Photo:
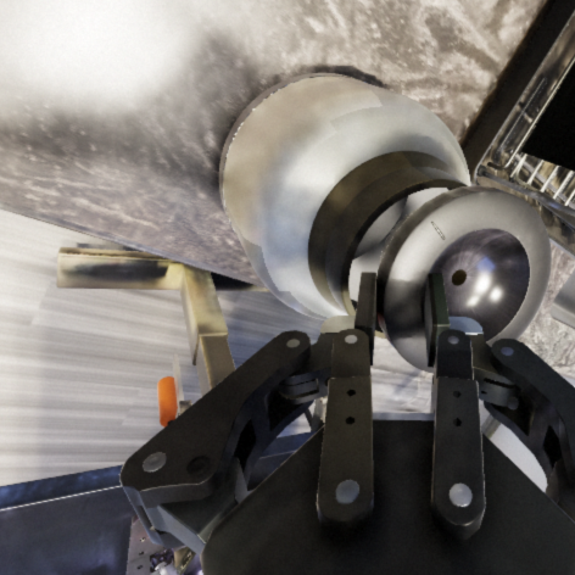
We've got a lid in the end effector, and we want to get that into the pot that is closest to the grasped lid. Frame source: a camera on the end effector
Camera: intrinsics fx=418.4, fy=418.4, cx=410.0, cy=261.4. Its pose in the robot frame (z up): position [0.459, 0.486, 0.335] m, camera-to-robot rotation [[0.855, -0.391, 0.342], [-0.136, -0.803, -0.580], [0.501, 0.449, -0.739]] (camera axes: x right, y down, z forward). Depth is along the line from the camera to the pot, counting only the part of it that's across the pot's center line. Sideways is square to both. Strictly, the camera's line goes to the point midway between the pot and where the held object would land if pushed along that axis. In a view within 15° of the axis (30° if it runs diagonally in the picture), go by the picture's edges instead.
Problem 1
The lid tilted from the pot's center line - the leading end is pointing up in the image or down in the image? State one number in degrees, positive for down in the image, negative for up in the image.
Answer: +2.7
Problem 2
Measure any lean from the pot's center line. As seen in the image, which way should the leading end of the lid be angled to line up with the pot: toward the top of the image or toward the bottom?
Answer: top
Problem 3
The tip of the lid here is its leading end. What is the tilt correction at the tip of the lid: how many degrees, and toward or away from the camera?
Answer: 9.0° toward the camera
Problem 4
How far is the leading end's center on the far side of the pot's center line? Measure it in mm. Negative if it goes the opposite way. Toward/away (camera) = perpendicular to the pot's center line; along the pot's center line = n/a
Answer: -5
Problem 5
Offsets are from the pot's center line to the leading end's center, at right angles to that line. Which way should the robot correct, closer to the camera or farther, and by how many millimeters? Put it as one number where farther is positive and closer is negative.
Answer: +5 mm
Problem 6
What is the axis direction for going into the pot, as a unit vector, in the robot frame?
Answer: [0.00, 0.00, -1.00]
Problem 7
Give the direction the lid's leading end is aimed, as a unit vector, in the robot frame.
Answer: [0.04, -0.16, -0.99]
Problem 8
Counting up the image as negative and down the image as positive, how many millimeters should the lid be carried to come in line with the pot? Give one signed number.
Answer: +6 mm
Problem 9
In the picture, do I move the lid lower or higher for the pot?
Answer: Move it lower in the picture.
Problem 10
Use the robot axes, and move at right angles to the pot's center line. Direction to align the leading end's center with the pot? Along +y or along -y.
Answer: -y
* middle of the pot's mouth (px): x=425, y=266
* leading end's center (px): x=434, y=260
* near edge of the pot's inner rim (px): x=372, y=222
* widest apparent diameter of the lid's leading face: 120 px
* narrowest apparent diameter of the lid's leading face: 97 px
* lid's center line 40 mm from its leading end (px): x=476, y=289
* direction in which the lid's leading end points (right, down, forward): [-0.44, -0.33, 0.84]
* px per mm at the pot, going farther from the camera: 1.3
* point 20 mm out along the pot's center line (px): x=445, y=283
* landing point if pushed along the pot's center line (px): x=426, y=254
